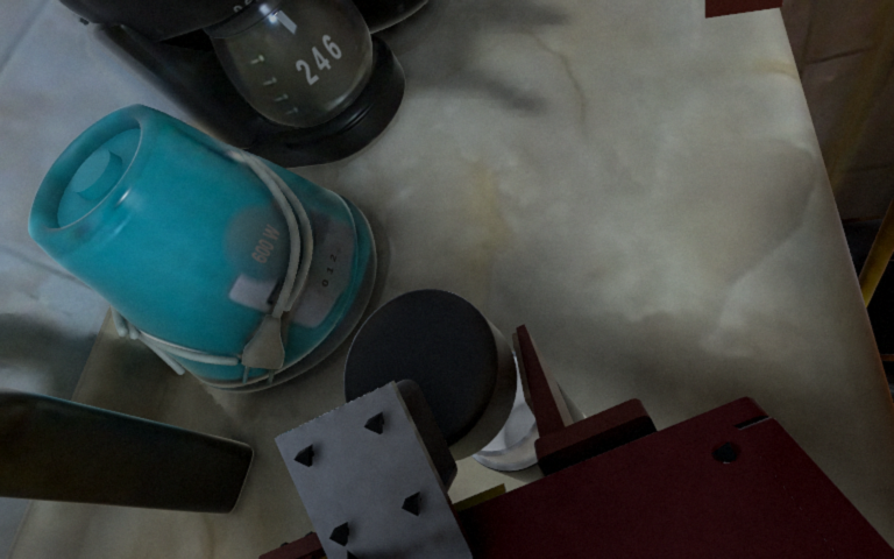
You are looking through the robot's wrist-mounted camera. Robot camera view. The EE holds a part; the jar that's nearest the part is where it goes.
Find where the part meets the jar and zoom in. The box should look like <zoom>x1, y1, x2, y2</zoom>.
<zoom>330, 270, 580, 520</zoom>
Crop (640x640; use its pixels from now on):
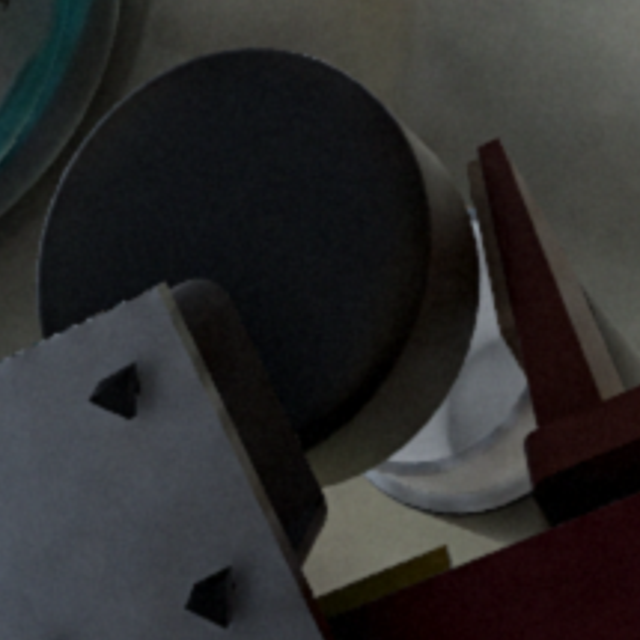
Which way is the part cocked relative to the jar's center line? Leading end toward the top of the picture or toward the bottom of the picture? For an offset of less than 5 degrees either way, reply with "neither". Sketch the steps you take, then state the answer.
Leading end at (293, 287)
20 mm back along its center line: (226, 251)
If it were straight, that would be at (223, 241)
The difference has a component of 9.6 px toward the bottom of the picture
At about 8.25 px/mm, that's 9.6 / 8.25 = 1.2 mm
Its tail end leans asin(1.2 / 20) = 3° that way, so its leading end points toward the top of the picture
=> neither
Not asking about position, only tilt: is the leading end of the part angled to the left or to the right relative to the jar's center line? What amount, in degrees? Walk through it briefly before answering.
Leading end at (293, 287)
20 mm back along its center line: (226, 251)
If it were straight, that would be at (223, 241)
The difference has a component of 2.7 px to the right
At about 7.74 px/mm, that's 2.7 / 7.74 = 0.3 mm
Its tail end leans asin(0.3 / 20) = 1° that way, so its leading end points to the left
=> 1 degree left
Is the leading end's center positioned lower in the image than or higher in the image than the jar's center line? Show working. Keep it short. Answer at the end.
Leading end at (293, 287), jar at (412, 329)
Gap along the axis ≈ 34.3 mm
Pushed straight on, it lands at (386, 348)
Its miss has a component of 16.0 px toward the bottom of the picture
Scale that way ≈ 6.62 px/mm
Offset = 16.0 / 6.62 = 2.4 mm
=> lower
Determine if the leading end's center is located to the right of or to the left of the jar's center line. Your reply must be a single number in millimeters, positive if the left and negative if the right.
4.3
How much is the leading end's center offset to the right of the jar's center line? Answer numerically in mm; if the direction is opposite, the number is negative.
-4.3
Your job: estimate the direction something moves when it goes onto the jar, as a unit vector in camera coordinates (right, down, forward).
[0.40, 0.43, 0.81]
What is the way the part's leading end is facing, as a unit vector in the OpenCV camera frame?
[0.39, 0.38, 0.84]
